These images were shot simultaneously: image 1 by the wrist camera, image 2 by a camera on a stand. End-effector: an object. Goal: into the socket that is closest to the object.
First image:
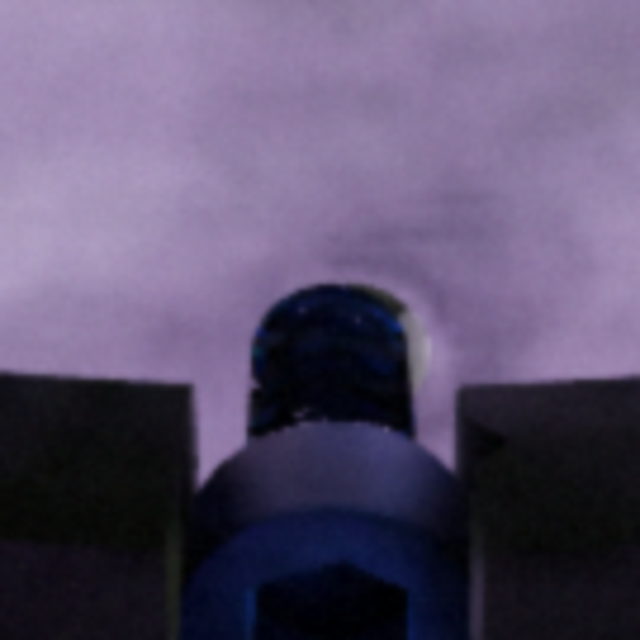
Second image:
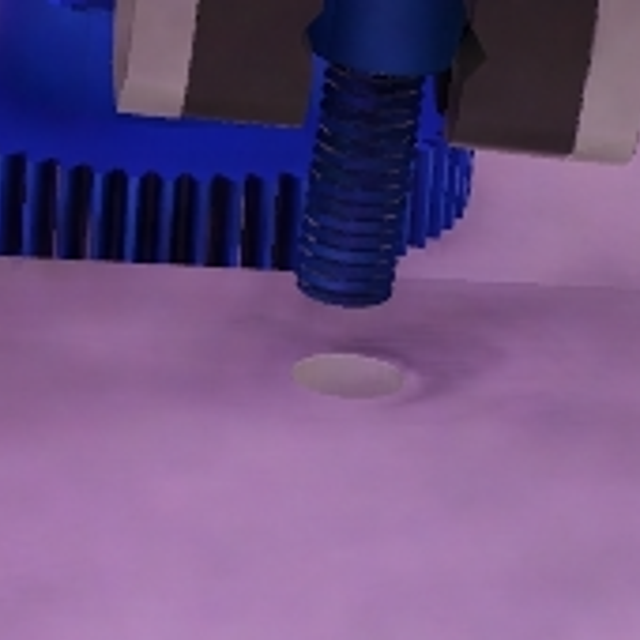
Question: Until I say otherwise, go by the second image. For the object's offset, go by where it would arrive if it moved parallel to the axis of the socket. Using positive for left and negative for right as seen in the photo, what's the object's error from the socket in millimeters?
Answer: +1.1 mm

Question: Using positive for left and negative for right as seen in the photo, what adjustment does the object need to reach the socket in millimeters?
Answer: -1.1 mm

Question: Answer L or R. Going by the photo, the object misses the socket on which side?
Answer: L

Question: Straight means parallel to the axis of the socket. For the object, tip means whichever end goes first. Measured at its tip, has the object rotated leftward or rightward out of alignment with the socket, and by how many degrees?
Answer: Leftward, 3°

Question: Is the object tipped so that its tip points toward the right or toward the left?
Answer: Its tip points toward the left.

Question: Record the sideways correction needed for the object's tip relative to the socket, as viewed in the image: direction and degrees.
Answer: Right, 3°

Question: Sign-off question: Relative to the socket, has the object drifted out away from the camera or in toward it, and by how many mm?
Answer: Out away from the camera, 3.4 mm

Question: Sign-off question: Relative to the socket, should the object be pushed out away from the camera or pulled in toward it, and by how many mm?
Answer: In toward the camera, 3.4 mm
